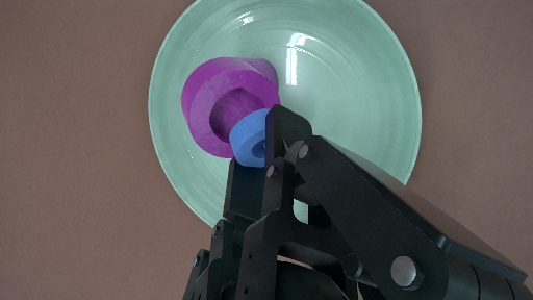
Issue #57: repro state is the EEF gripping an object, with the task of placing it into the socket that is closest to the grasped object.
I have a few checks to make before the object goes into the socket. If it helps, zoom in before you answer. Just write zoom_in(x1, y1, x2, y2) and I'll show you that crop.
zoom_in(200, 60, 320, 180)
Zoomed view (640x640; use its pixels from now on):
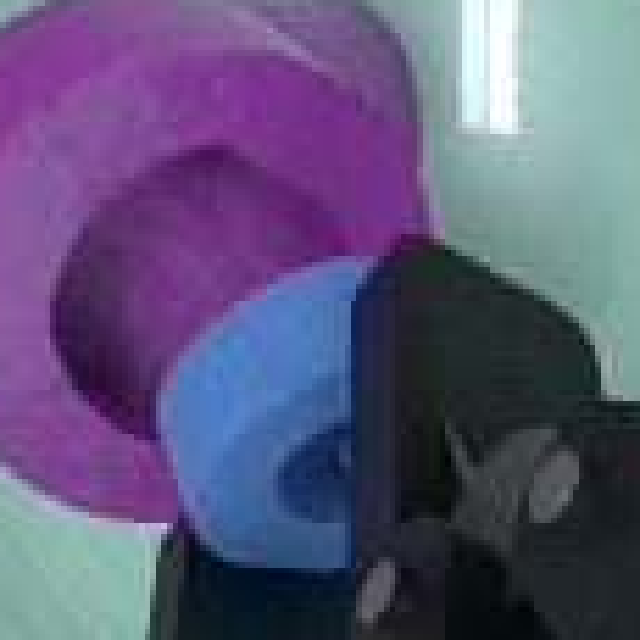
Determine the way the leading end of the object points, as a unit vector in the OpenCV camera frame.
[-0.32, -0.78, 0.54]
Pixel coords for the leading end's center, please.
(311, 376)
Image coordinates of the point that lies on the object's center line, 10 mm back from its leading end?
(344, 456)
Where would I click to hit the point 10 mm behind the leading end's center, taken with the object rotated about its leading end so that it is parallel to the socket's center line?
(349, 423)
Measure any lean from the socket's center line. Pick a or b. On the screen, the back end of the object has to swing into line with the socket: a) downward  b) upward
b
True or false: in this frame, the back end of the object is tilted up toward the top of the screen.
False
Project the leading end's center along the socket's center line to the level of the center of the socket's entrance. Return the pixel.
(247, 297)
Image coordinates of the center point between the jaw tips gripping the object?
(366, 432)
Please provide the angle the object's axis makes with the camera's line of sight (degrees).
54
